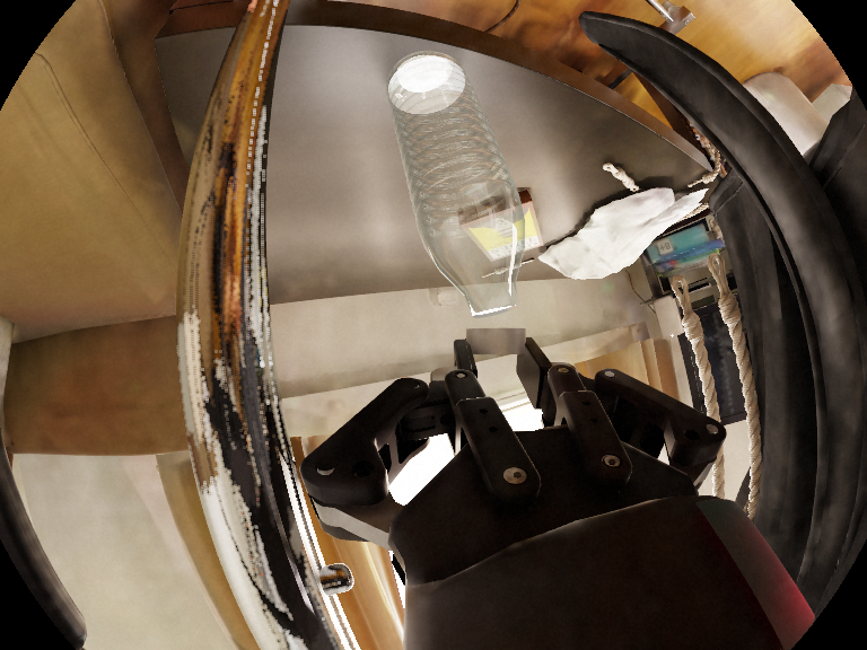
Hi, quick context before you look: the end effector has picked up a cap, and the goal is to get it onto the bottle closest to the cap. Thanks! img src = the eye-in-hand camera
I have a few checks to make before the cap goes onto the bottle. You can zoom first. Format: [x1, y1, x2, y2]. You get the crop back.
[430, 260, 550, 380]
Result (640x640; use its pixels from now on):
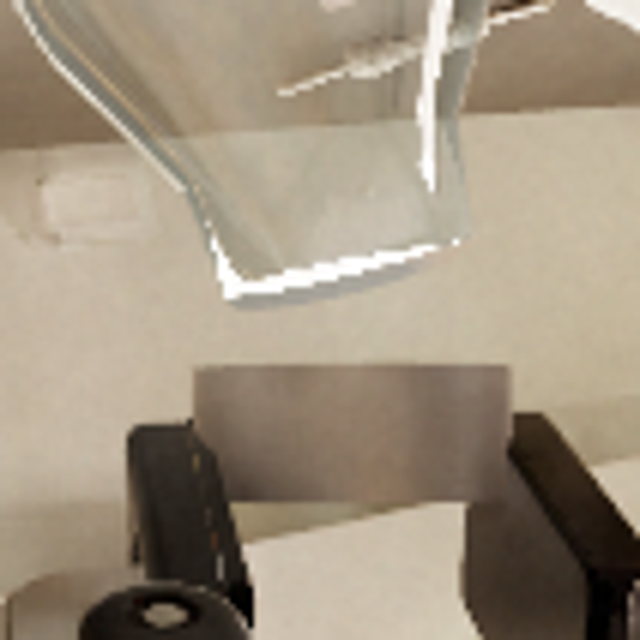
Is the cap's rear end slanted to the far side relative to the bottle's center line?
yes
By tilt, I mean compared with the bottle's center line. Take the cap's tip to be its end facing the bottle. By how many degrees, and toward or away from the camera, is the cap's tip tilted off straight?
5 degrees, toward the camera.
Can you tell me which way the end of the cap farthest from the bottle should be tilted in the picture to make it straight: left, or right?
Right
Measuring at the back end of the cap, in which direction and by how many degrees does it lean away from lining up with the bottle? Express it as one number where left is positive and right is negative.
+14°
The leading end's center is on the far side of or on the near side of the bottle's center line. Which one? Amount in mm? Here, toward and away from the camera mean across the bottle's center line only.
Can't tell exactly from this view: somewhere between 13 mm to the near side and 1 mm to the far side. I'd look again from closer, or from another side.
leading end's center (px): (351, 368)
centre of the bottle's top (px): (351, 272)
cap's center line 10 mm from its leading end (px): (351, 475)
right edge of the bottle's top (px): (477, 239)
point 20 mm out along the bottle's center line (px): (402, 470)
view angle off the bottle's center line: 80°
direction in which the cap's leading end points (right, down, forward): [0.00, -1.00, 0.04]
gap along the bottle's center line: 10 mm
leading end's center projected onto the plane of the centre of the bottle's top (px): (325, 265)
